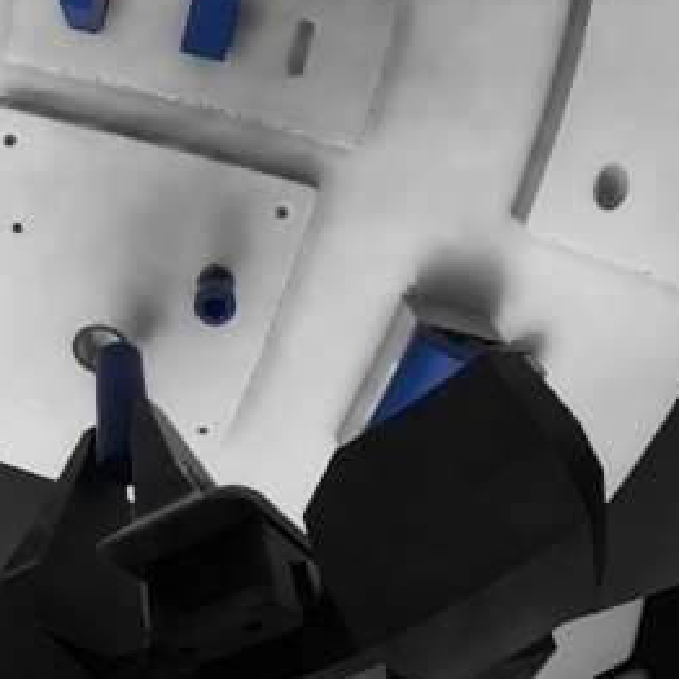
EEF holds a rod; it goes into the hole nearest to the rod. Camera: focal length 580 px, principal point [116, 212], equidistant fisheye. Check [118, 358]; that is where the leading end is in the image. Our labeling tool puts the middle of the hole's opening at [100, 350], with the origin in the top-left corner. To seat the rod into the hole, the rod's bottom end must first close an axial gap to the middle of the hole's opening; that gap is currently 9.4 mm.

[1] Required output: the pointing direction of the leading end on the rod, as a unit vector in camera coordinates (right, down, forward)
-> [-0.05, -0.43, 0.90]
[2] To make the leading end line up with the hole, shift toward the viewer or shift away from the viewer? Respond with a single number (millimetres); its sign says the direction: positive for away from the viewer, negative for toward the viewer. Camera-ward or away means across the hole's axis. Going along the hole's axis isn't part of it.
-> 5.4
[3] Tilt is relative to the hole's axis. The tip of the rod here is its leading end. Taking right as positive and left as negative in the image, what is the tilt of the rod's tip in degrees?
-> -14°
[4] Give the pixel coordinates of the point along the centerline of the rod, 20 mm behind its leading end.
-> [121, 399]
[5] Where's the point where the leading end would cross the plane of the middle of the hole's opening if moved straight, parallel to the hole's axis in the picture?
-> [122, 344]
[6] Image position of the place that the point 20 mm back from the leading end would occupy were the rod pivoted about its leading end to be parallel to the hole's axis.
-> [107, 392]
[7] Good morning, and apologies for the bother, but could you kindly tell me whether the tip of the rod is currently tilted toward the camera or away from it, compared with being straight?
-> Toward
